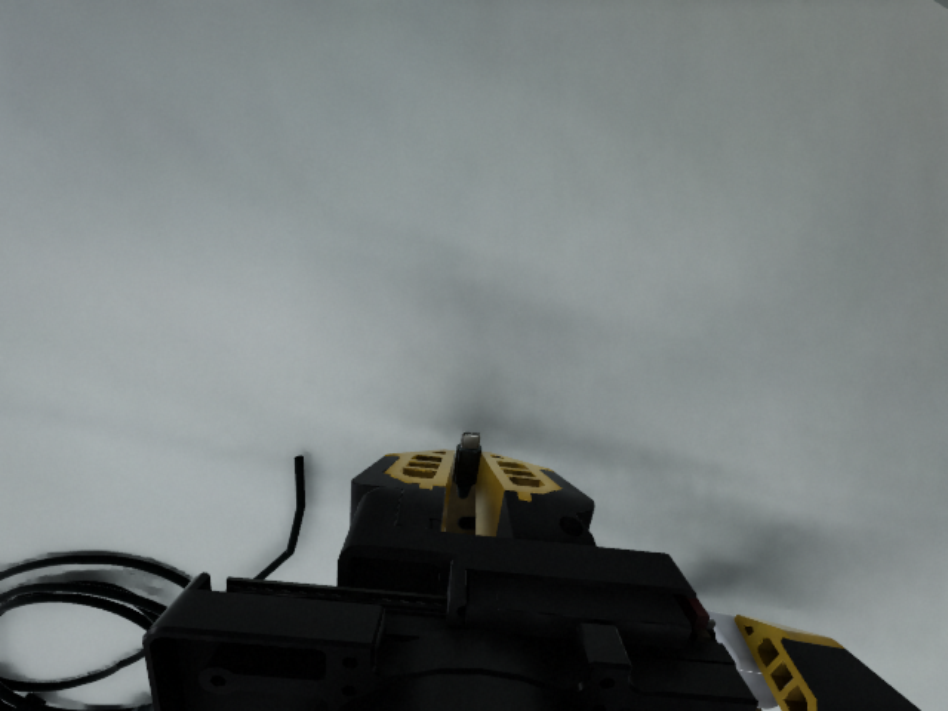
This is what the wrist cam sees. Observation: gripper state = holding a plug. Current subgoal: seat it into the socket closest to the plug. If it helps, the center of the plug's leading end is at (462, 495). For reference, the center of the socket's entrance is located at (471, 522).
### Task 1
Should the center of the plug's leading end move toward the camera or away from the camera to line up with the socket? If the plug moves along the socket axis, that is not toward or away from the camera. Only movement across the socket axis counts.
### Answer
Toward
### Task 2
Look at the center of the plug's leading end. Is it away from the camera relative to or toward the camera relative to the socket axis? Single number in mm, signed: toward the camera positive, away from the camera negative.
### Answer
-2.8
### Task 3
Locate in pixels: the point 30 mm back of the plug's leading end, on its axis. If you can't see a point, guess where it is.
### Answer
(470, 441)
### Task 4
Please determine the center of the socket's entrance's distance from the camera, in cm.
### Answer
17.5 cm
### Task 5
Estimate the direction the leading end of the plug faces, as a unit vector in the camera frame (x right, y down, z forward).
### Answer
[-0.12, 0.93, 0.35]
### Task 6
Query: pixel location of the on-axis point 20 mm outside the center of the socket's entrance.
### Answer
(476, 488)
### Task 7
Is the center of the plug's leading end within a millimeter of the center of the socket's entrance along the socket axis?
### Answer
No
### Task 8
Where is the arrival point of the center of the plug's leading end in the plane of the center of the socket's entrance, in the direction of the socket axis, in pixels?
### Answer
(459, 516)
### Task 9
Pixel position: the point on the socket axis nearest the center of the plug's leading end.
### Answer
(474, 501)
